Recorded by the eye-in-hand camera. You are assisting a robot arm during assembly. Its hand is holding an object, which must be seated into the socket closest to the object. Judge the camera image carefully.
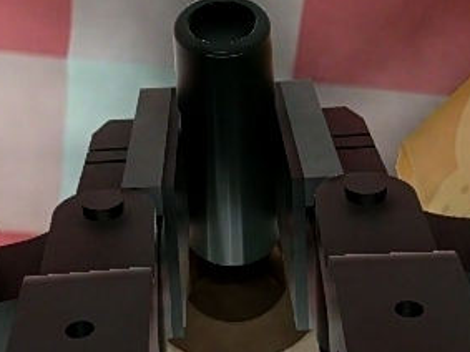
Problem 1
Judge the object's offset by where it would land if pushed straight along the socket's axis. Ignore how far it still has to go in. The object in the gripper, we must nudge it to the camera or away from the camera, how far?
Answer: To the camera, 5 mm.
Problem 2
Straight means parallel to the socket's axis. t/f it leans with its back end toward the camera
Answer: false
